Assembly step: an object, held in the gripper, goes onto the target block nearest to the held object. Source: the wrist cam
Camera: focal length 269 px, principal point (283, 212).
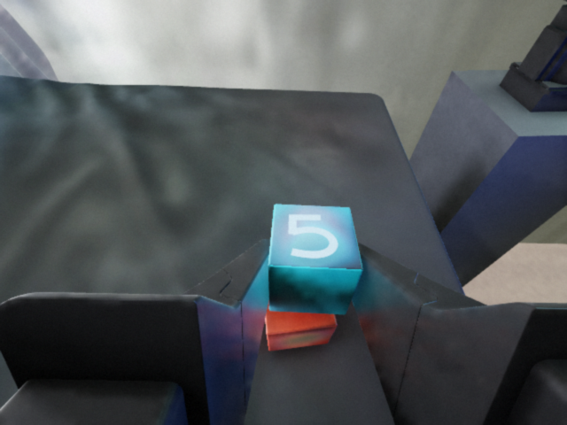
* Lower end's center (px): (306, 280)
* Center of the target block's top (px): (297, 295)
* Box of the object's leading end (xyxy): [268, 251, 346, 315]
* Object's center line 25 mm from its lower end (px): (312, 241)
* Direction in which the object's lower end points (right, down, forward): [-0.03, 0.73, 0.68]
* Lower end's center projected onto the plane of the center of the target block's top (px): (305, 288)
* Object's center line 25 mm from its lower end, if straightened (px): (311, 249)
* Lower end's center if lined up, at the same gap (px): (298, 287)
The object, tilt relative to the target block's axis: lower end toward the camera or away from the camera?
Toward
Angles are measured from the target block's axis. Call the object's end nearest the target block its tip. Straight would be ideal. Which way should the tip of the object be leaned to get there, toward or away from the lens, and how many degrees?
Away from the lens, 8.0°
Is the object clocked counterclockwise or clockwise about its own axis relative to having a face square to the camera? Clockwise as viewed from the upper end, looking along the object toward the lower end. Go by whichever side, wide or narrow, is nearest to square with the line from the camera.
Counterclockwise
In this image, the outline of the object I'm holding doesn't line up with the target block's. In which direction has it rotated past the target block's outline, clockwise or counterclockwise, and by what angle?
Clockwise, 9.3°.
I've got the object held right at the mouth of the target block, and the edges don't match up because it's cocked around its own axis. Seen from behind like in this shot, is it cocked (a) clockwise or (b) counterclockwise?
a
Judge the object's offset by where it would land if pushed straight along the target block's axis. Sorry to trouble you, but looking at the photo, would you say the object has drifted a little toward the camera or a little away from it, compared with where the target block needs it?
away
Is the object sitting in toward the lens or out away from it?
out
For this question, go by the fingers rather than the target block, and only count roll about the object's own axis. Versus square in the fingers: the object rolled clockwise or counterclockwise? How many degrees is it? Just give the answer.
Clockwise, 1.6 deg
